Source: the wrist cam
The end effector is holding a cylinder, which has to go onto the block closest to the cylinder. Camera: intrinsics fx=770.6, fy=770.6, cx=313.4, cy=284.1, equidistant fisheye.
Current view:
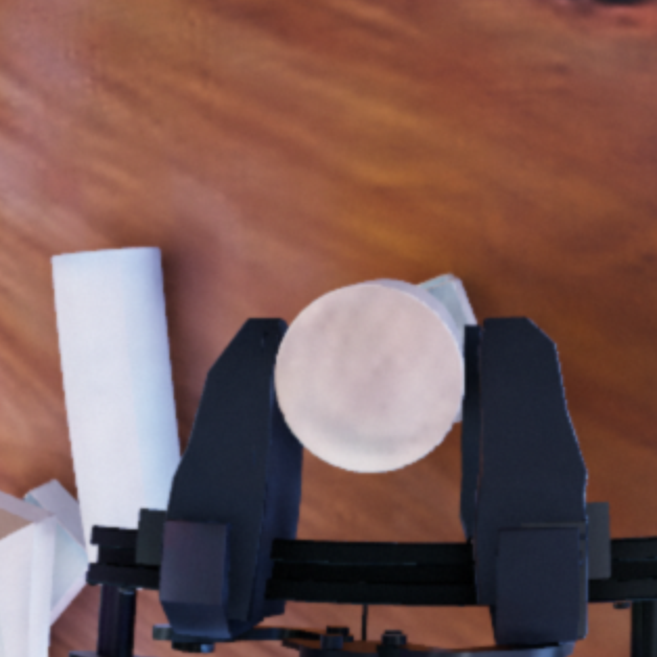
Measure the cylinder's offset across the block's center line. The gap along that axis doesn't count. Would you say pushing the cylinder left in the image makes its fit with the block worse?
Yes
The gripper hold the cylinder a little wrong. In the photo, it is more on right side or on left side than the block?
Left side
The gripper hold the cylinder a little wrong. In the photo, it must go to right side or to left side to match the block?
Right side
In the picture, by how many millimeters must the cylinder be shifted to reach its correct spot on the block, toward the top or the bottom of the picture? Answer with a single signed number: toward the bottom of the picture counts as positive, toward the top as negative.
+4.9 mm
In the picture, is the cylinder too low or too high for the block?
It's too high in the picture.
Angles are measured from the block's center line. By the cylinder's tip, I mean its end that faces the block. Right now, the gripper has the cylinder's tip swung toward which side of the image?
Left
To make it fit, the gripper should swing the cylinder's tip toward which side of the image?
Right
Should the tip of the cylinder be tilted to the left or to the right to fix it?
The tip should be tilted to the right.
